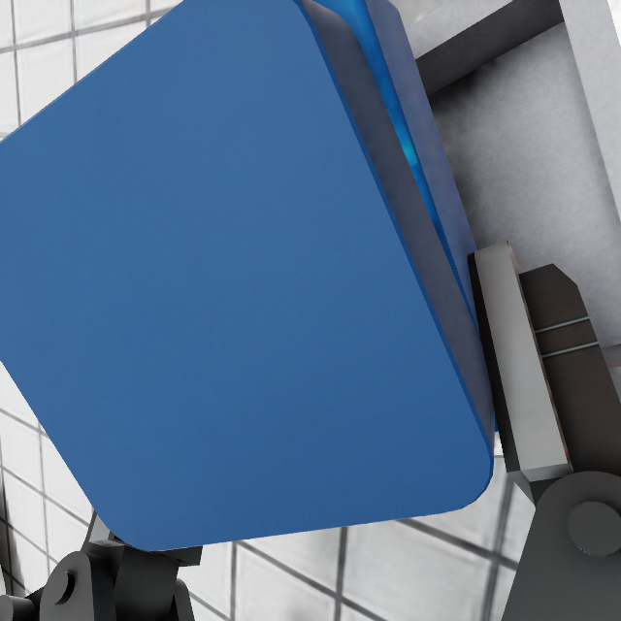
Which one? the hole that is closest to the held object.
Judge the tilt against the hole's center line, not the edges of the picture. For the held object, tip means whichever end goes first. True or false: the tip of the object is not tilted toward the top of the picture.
False
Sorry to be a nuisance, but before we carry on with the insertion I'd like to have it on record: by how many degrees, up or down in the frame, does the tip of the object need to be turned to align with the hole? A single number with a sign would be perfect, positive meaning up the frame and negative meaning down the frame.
-13°
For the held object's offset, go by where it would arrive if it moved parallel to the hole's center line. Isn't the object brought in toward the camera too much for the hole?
No
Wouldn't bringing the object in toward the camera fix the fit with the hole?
Yes
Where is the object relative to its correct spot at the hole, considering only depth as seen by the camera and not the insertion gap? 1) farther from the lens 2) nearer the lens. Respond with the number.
1
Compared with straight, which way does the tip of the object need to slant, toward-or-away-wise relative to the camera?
Toward the camera
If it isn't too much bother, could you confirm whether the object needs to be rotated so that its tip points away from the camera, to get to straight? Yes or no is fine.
No
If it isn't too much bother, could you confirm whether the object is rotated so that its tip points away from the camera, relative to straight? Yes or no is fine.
Yes
